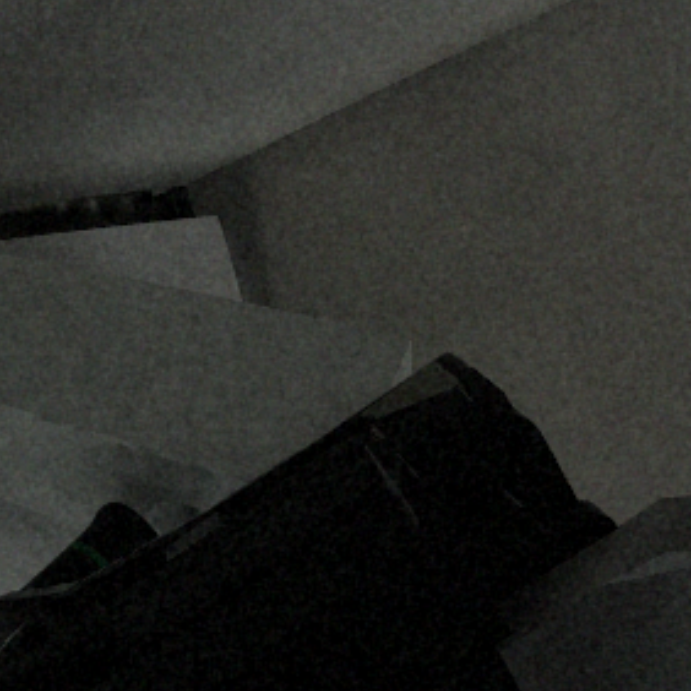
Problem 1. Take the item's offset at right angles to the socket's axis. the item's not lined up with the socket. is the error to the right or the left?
to the left
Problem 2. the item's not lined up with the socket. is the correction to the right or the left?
to the right
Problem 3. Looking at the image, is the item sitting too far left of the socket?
Yes
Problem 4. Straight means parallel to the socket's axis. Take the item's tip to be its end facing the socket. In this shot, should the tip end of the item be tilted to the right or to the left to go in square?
It should be tilted to the left.
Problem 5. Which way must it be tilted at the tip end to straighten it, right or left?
left
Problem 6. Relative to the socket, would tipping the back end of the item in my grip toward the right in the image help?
Yes
